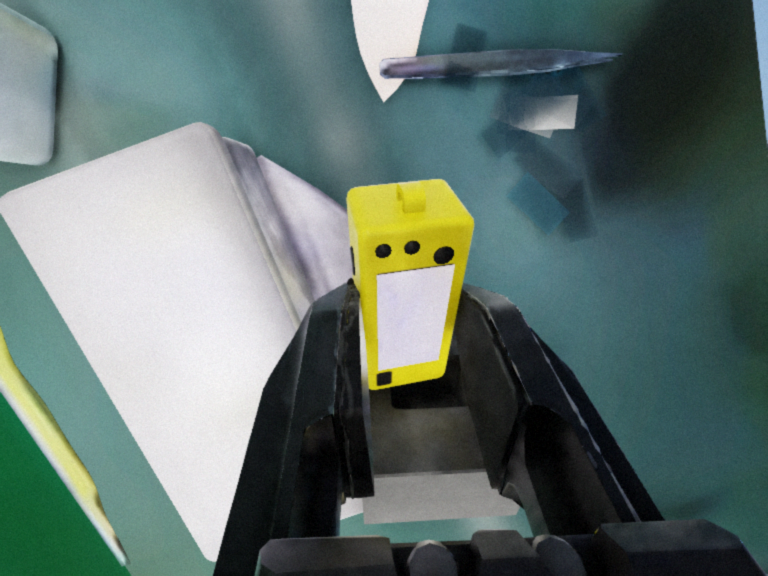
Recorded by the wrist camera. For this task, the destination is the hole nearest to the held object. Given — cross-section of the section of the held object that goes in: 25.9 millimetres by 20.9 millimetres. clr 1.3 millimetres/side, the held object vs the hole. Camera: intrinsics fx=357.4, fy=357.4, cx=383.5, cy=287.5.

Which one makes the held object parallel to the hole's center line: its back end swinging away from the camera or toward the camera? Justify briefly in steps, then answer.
If it were straight, the held object would be seen about 42° from end-on
It's seen about 36° from end-on
Its back end leans 42 - 36 = 6° toward the camera, so its leading end points away from the camera
So: Away

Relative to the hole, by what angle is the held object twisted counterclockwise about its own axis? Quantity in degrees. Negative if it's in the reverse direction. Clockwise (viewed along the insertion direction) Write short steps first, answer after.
Across its leading end, its midline runs from [362, 367] to [434, 354]
Matched to the hole, that would run from [362, 362] to [436, 359]
So it's rolled about 9° counterclockwise
So: +9

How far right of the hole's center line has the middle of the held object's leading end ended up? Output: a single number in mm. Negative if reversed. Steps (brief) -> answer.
Leading end at [399, 360], hole at [429, 379]
Gap along the axis ≈ 8.4 mm
Pushed straight in, it lands at [398, 376]
Its miss has a component of 31.1 px left
Scale that way ≈ 2.84 px/mm
Offset = 31.1 / 2.84 = 11.0 mm
So: -11.0
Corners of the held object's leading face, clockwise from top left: [358, 344], [426, 332], [444, 378], [368, 393]
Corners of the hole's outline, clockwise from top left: [387, 356], [462, 353], [478, 405], [392, 410]
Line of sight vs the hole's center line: 40 degrees
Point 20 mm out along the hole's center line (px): [434, 338]
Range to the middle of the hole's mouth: 13.1 cm
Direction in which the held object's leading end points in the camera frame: [0.00, 0.73, 0.68]
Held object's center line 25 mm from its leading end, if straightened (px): [401, 303]
